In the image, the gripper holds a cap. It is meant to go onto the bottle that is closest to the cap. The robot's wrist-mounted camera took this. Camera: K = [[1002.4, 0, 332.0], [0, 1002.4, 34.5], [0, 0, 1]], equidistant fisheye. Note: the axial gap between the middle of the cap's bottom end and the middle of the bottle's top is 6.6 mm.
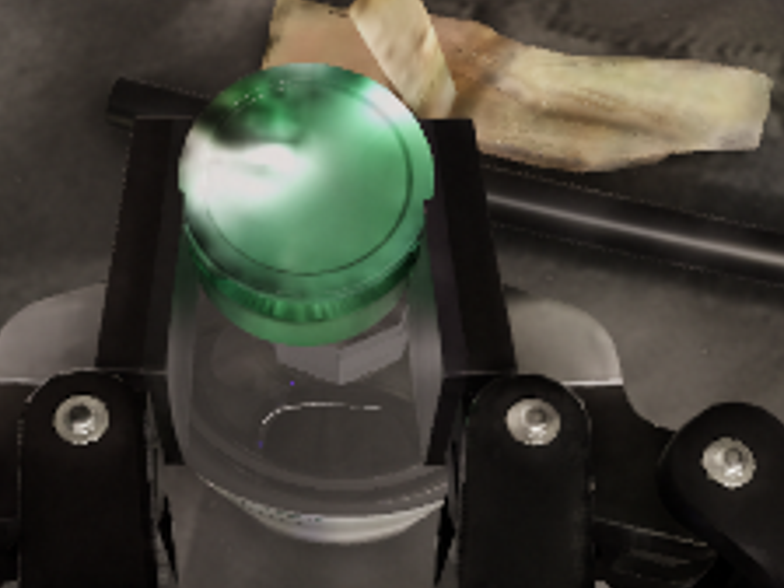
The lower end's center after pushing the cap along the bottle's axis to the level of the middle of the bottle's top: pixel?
[305, 250]
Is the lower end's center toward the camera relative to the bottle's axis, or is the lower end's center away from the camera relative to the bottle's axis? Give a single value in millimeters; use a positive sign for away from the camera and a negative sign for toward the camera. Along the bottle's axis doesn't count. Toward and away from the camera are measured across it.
3.1
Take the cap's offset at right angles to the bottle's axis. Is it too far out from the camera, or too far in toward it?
Too far out from the camera, 3.1 mm.
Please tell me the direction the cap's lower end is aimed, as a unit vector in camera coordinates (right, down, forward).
[-0.03, 0.53, 0.85]
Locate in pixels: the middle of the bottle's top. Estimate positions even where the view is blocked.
[338, 270]
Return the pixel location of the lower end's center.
[303, 234]
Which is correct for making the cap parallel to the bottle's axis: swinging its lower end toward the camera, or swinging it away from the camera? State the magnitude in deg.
away, 0.3°
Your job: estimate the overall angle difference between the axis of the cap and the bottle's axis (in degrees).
1.5°
